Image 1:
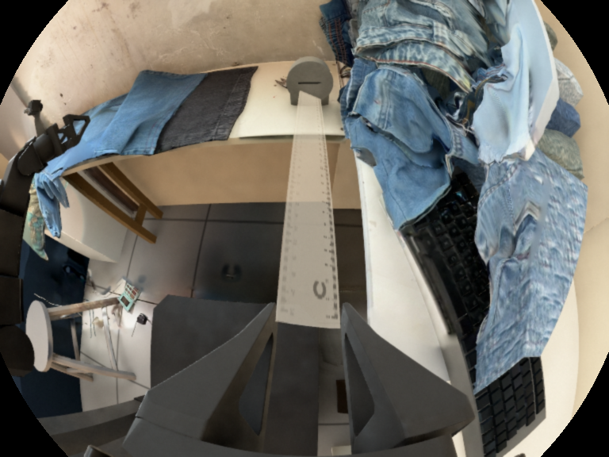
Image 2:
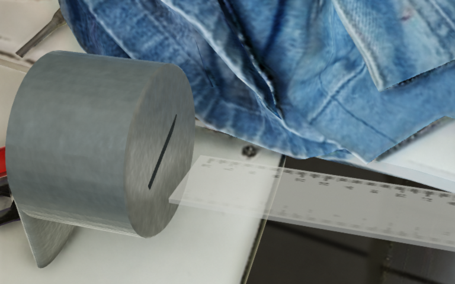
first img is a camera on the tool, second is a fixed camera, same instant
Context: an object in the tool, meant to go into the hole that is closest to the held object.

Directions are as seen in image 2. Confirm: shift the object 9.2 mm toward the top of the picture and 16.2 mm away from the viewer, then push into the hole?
Not yet. That move goes the wrong way. Turn the object 25° anticlockwise, as seen from its back end. Shift the object 9.2 mm toward the top of the picture and 16.2 mm toward the viewer. Then push it straight in.

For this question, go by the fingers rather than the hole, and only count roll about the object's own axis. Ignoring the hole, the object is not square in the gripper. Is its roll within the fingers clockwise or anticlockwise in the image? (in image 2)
Clockwise

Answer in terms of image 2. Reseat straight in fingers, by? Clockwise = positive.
-26°
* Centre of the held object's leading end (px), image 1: (310, 95)
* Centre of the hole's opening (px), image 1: (309, 82)
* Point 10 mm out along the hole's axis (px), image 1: (309, 84)
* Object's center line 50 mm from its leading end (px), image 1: (310, 106)
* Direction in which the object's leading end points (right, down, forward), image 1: [0.02, -0.78, 0.62]
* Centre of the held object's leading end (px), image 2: (185, 178)
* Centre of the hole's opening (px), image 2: (163, 151)
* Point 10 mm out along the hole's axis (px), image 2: (187, 154)
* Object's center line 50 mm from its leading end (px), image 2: (304, 197)
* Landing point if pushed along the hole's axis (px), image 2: (174, 176)
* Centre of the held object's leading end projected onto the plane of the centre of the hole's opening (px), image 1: (310, 94)
